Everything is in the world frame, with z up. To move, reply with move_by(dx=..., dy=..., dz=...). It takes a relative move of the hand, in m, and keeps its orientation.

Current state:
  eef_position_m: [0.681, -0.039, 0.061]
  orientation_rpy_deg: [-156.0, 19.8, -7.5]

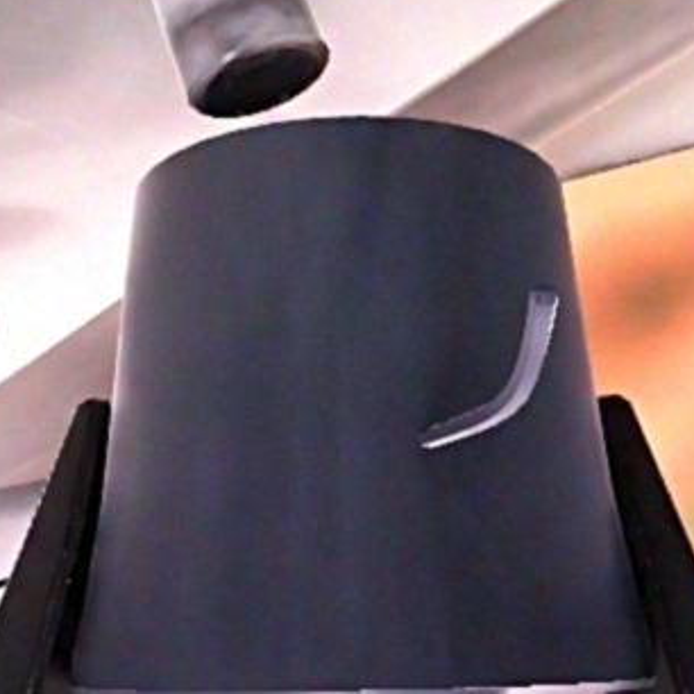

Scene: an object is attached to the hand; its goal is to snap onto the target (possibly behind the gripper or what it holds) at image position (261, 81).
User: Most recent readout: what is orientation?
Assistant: [-156.0, 19.8, -7.5]
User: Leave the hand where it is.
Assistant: move_by(dx=0.000, dy=0.000, dz=0.000)
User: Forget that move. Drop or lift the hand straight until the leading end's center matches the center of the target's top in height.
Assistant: move_by(dx=0.000, dy=0.000, dz=-0.014)
